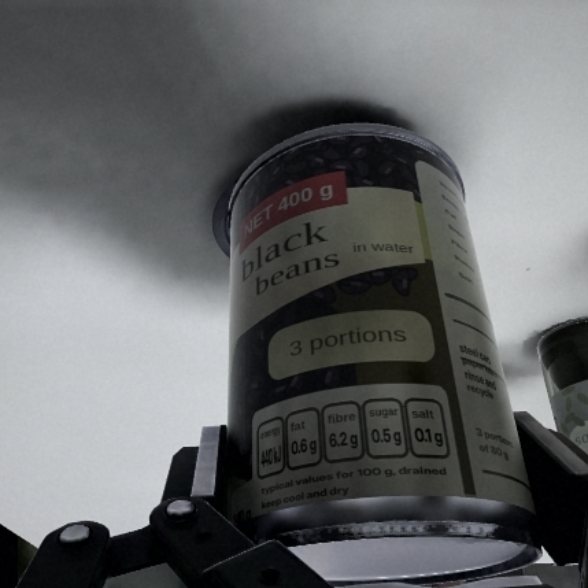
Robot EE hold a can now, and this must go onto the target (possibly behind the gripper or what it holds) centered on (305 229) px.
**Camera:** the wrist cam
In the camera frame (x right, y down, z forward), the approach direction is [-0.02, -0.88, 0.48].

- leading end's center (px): (344, 216)
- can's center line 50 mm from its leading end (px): (358, 352)
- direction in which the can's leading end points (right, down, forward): [-0.02, -0.88, 0.48]
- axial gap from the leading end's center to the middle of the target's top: 1.18 cm
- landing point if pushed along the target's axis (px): (341, 188)

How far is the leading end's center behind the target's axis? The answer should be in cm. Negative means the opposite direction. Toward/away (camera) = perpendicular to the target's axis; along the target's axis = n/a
-1.86

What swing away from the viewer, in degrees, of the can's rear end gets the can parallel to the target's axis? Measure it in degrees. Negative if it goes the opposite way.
0.4
